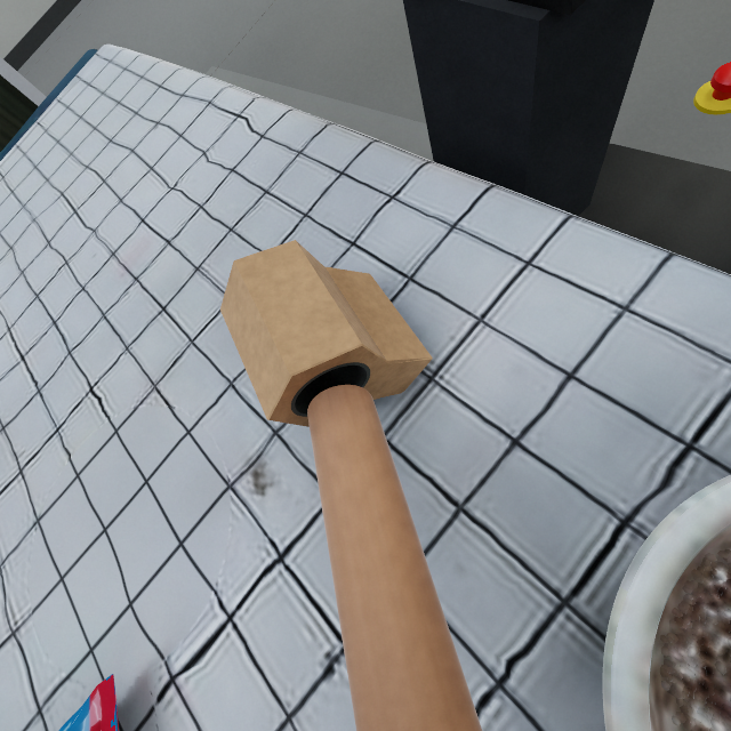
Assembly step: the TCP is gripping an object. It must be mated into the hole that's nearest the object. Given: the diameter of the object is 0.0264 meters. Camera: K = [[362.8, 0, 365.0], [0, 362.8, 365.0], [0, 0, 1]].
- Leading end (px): [340, 406]
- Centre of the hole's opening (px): [332, 390]
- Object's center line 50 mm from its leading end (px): [371, 534]
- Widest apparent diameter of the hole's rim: 80 px
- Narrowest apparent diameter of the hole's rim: 34 px
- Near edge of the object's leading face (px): [331, 386]
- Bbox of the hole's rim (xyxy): [295, 365, 366, 414]
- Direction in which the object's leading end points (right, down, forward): [-0.23, -0.68, 0.69]
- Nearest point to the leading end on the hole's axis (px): [339, 404]
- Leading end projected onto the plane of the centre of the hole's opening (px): [333, 393]

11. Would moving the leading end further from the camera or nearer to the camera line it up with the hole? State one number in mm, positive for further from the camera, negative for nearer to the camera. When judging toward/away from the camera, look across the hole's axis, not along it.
-2

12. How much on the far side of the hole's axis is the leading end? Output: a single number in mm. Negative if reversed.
2

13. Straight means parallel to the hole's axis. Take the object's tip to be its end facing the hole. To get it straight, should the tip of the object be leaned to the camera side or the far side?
Lean it 16.9° to the camera side.

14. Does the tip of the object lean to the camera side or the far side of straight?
It leans to the far side, by 16.9°.

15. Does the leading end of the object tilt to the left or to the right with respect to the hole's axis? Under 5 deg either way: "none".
Right

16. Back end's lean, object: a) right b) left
b
